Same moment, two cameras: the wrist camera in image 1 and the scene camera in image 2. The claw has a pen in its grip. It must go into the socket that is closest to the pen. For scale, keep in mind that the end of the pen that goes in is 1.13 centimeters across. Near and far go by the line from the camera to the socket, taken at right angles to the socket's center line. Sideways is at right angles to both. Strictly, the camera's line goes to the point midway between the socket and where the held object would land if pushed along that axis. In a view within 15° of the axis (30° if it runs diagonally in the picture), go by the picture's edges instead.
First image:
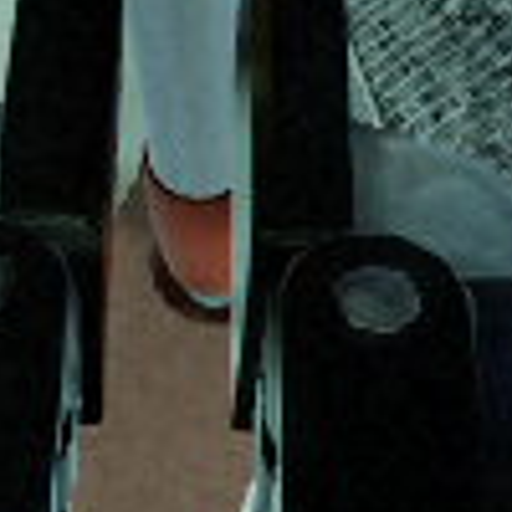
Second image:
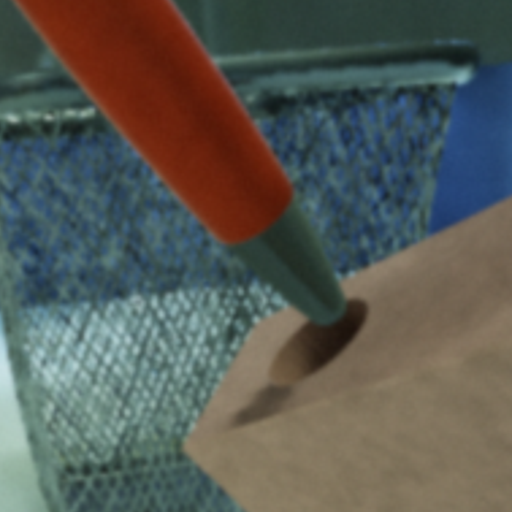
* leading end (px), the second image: (331, 313)
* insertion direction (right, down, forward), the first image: [-0.18, 0.51, 0.84]
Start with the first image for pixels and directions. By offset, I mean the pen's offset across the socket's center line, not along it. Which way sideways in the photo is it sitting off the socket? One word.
right
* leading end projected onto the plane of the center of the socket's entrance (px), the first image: (212, 296)
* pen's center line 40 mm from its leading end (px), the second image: (128, 49)
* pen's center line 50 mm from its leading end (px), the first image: (201, 164)
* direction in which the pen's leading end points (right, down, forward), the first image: [0.04, 0.36, 0.93]
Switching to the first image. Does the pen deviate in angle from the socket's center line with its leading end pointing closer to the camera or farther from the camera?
farther
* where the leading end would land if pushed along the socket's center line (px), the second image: (342, 324)
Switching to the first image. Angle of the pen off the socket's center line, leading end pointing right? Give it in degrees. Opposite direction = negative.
7.4
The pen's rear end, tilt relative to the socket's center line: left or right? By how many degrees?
left, 7.4°
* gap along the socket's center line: 1.9 mm
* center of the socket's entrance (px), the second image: (315, 341)
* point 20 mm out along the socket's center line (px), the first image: (244, 193)
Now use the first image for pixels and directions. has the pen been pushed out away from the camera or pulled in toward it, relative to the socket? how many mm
pulled in toward the camera, 3.6 mm
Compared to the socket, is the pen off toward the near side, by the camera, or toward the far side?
Toward the near side, 3.6 mm.
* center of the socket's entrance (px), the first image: (211, 266)
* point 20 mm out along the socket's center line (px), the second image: (204, 227)
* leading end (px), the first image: (215, 290)
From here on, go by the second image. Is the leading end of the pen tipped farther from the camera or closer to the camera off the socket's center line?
farther
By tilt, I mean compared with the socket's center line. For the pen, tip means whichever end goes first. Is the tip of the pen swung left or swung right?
It's swung left.
